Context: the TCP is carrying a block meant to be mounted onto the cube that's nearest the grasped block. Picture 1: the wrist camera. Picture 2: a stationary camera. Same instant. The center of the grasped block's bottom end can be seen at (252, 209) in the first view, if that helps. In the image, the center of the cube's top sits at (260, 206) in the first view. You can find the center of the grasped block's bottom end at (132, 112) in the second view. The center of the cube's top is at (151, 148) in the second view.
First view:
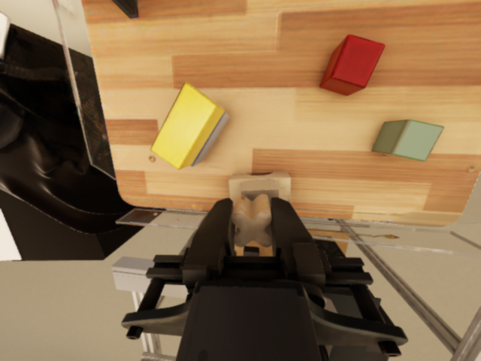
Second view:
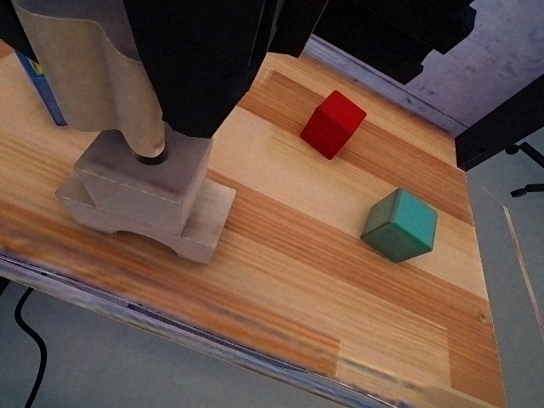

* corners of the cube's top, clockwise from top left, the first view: (240, 190), (279, 188), (279, 222), (243, 223)
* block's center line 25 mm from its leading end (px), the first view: (252, 227)
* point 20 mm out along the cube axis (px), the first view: (260, 218)
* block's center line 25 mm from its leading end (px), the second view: (119, 19)
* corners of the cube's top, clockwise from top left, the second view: (125, 98), (215, 135), (181, 205), (69, 165)
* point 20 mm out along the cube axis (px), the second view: (146, 96)
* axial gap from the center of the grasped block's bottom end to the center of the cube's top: 10 mm
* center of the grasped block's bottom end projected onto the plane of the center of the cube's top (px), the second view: (136, 136)
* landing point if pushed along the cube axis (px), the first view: (253, 204)
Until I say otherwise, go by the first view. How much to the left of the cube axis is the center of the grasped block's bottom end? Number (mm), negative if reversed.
6
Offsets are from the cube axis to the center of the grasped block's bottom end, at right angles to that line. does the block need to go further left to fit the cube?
no
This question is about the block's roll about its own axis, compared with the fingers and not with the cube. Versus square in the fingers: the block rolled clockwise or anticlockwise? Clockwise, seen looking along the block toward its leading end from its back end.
anticlockwise
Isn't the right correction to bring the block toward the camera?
No
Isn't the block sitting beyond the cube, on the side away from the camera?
No
